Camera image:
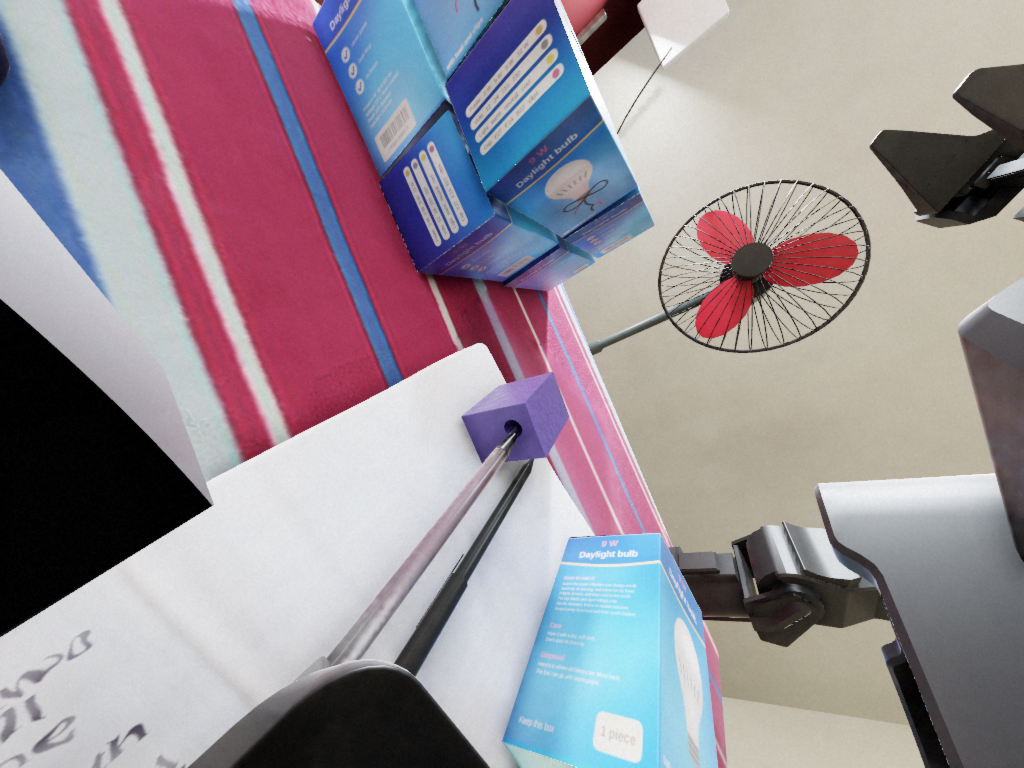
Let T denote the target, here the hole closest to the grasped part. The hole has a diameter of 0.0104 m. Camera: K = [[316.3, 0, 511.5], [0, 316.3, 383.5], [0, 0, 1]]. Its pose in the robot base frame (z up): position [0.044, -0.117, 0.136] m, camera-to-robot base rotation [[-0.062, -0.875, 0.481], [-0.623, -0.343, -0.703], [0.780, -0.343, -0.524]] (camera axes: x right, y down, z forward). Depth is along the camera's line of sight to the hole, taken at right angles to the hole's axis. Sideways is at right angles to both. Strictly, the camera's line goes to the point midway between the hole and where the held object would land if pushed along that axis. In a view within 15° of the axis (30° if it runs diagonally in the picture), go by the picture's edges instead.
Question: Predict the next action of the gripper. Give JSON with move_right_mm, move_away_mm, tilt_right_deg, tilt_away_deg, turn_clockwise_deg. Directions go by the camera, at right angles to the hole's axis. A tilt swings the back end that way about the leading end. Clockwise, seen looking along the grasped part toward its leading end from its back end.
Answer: {"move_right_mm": -2.7, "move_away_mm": -1.8, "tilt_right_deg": -1, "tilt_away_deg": -4, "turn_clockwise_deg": 0}
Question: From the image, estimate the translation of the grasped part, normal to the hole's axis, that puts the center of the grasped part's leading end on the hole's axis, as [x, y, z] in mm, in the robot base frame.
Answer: [2.3, 2.2, 0.5]
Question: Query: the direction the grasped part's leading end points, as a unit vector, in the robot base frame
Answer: [0.72, -0.69, 0.05]
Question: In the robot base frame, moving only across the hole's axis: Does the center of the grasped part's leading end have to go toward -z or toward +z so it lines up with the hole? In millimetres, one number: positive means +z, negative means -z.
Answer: 0.5
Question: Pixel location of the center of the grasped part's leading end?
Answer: (514, 434)
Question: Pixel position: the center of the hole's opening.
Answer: (513, 428)
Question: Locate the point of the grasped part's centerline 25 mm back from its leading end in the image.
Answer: (492, 464)
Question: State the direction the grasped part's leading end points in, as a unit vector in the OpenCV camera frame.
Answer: [0.42, -0.41, 0.81]
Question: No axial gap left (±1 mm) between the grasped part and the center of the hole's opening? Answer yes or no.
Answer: Yes
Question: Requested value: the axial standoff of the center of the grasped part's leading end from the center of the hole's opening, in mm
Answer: 0.8
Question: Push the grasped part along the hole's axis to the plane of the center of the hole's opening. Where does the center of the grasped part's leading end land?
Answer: (515, 434)
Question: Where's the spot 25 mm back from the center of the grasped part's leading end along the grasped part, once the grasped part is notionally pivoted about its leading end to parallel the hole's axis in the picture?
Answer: (493, 461)
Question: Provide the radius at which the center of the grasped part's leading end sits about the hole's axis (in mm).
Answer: 3.3
